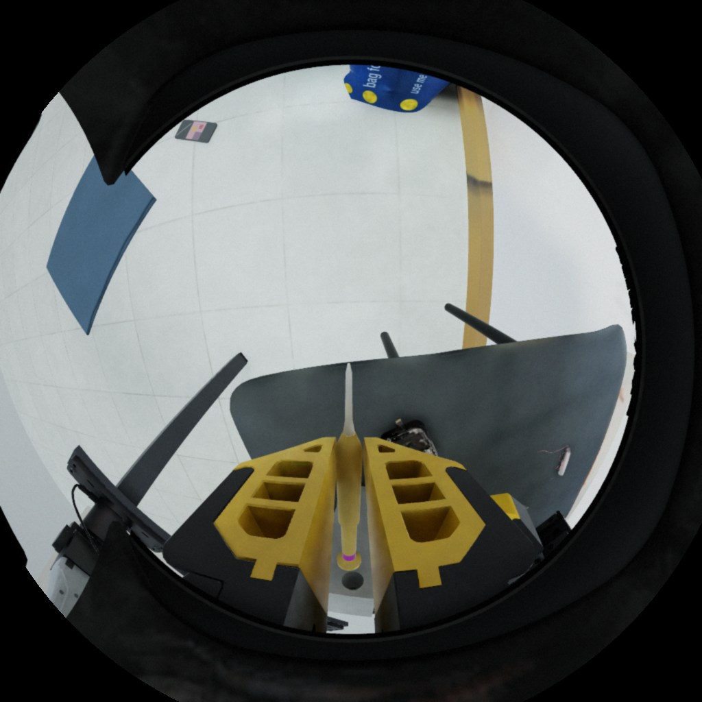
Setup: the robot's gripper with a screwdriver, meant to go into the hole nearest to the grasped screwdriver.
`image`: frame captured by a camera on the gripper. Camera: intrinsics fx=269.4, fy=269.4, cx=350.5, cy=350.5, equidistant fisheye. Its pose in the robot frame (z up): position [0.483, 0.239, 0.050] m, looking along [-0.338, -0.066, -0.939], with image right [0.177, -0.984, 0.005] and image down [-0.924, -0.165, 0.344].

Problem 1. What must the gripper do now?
Shift the screwdriver 1.9 mm to the right. Then slide it straight in.
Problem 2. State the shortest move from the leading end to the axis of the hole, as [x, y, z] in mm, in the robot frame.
[0.4, -1.9, 0.1]
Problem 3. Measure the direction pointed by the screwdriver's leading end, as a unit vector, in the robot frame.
[-0.98, -0.17, -0.02]
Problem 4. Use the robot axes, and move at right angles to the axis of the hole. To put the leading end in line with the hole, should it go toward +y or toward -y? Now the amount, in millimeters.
-y, 1.9 mm
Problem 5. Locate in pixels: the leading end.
[349, 561]
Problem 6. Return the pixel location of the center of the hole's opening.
[352, 580]
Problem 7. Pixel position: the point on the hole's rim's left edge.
[341, 580]
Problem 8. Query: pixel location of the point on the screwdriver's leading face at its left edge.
[337, 561]
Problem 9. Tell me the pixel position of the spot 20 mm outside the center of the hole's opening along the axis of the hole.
[352, 570]
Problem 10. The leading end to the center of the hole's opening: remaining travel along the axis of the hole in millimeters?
33.8 mm
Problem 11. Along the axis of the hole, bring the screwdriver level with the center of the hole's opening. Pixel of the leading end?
[349, 580]
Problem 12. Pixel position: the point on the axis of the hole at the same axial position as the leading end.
[352, 561]
